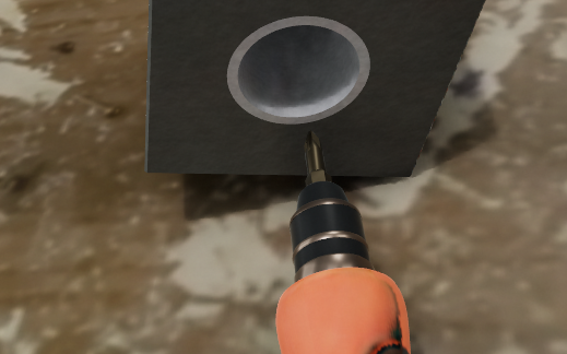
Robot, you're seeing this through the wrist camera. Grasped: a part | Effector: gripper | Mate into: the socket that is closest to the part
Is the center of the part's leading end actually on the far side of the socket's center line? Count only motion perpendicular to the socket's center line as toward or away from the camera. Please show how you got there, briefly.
Leading end at (310, 131), socket at (299, 74)
Gap along the axis ≈ 2.1 mm
Pushed straight in, it lands at (308, 123)
Its miss has a component of 50.0 px away from the camera
Scale that way ≈ 4.34 px/mm
Offset = 50.0 / 4.34 = 11.5 mm
Final answer: yes
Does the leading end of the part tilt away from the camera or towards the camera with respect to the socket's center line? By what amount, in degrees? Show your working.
If it were straight, the part would be seen about 47° from end-on
It's seen about 49° from end-on
Its tail end leans 49 - 47 = 2° away from the camera, so its leading end points towards the camera
Final answer: towards, 2°
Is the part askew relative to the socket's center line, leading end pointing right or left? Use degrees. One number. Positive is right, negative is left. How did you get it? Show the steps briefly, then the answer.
Leading end at (310, 131)
30 mm back along its center line: (336, 289)
If it were straight, that would be at (338, 286)
The difference has a component of 2.5 px left
At about 7.11 px/mm, that's 2.5 / 7.11 = 0.4 mm
Its tail end leans asin(0.4 / 30) = 1° that way, so its leading end points right
Final answer: +1
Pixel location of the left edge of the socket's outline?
(238, 85)
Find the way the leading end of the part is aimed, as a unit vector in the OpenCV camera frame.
[-0.11, -0.75, 0.65]
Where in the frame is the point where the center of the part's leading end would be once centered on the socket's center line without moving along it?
(300, 82)
